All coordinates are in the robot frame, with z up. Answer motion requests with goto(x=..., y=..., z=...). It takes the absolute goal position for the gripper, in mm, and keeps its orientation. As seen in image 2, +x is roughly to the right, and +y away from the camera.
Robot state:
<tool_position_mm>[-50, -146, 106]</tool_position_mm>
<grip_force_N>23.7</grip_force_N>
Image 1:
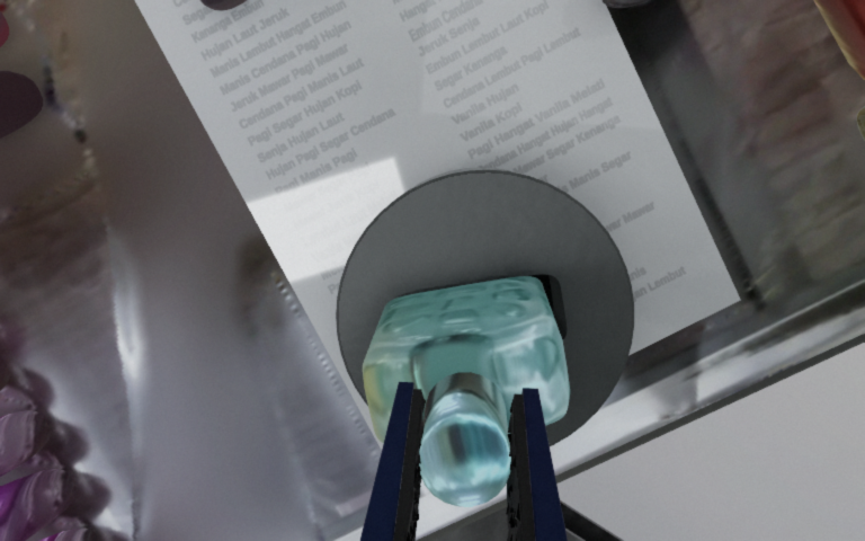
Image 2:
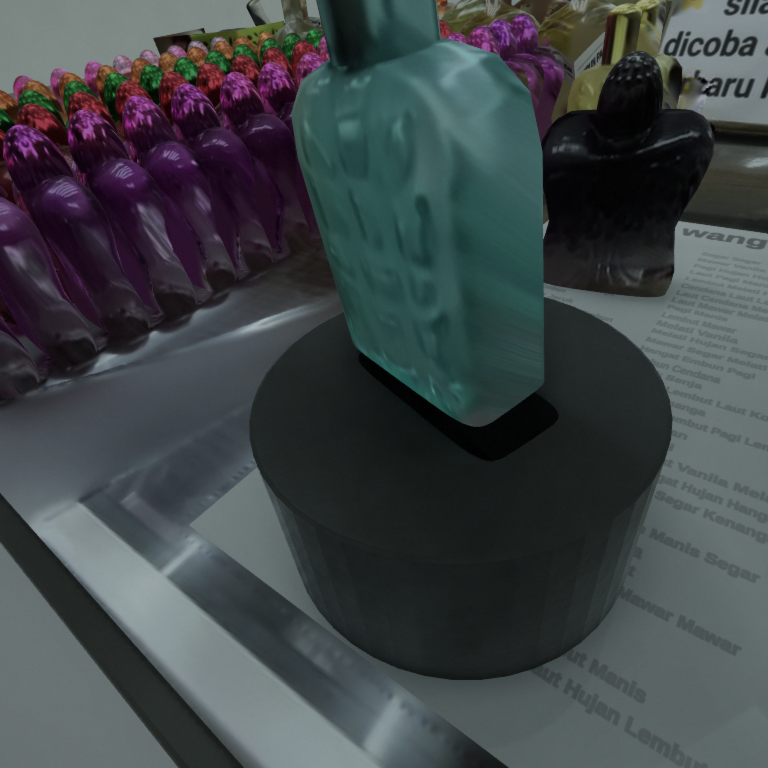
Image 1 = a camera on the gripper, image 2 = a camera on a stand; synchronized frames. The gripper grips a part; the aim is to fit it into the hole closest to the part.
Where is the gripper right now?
[-50, -146, 106]
